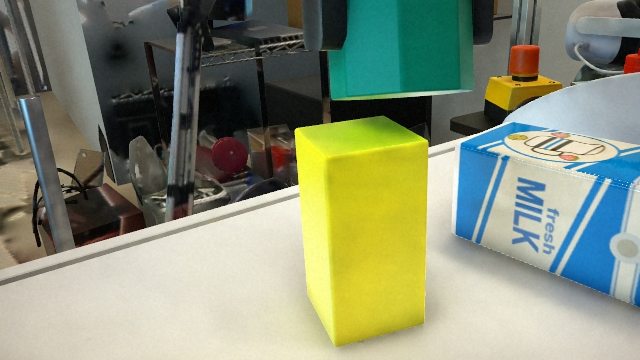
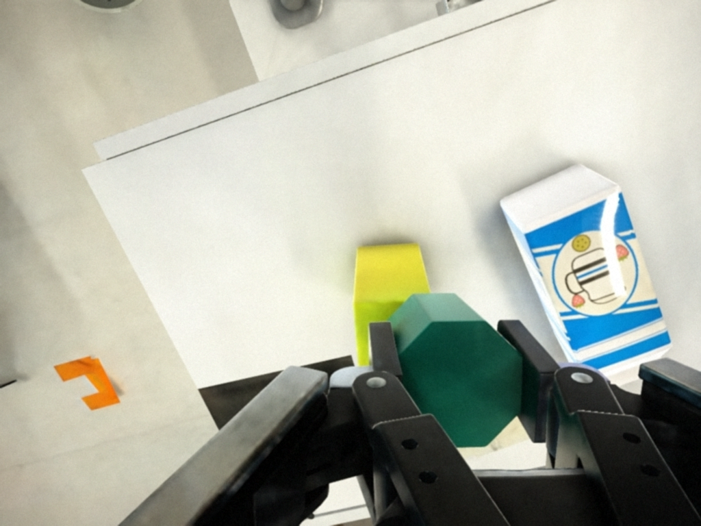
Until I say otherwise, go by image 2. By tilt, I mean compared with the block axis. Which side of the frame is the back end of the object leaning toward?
Right
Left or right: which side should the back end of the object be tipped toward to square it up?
Left
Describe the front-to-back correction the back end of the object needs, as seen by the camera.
Leaning away from the camera
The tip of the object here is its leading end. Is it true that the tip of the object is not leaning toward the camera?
Yes
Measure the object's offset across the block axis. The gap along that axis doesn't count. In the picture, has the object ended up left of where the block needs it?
No
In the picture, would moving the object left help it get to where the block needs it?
Yes
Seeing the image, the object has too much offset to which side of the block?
The right
